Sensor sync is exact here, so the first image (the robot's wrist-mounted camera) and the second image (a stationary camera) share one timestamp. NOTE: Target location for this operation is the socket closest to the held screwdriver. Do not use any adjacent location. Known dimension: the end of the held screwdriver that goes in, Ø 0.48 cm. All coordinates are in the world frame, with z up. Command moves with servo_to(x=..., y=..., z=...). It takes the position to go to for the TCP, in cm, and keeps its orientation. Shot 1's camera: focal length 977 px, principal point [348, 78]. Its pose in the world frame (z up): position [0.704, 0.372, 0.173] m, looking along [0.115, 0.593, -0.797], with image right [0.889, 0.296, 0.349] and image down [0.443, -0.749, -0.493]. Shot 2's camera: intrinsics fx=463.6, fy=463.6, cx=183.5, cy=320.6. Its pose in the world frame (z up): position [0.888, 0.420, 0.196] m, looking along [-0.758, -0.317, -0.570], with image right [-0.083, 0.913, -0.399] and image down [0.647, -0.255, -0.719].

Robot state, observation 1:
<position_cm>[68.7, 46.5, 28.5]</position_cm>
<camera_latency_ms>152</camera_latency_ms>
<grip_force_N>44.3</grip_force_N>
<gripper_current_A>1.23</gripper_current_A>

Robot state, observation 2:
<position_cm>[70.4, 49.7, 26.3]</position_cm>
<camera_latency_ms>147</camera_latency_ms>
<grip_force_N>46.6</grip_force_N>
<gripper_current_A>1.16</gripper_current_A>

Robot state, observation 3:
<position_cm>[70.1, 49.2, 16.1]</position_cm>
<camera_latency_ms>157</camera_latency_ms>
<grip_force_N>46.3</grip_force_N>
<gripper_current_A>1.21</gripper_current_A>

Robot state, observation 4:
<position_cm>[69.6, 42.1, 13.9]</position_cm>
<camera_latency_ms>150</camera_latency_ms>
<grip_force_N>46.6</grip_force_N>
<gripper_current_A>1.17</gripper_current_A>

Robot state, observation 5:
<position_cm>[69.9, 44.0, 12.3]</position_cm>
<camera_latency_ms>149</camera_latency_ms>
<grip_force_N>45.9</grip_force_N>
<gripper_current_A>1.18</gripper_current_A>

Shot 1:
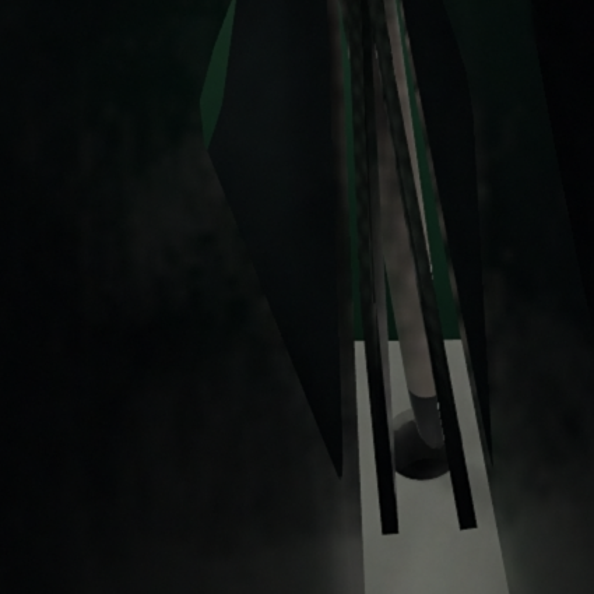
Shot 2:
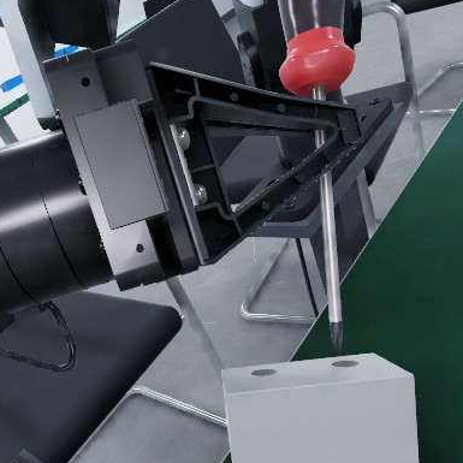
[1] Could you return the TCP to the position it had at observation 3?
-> servo_to(x=70.1, y=49.2, z=16.1)

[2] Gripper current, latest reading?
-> 1.18 A

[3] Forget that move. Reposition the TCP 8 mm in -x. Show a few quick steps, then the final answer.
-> Now at [69.9, 44.0, 12.3]
Move by [-0.8, 0.0, 0.0]
x: 69.9 - 0.8 = 69.1
y: 44.0 + 0.0 = 44.0
z: 12.3 + 0.0 = 12.3
=> servo_to(x=69.1, y=44.0, z=12.3)
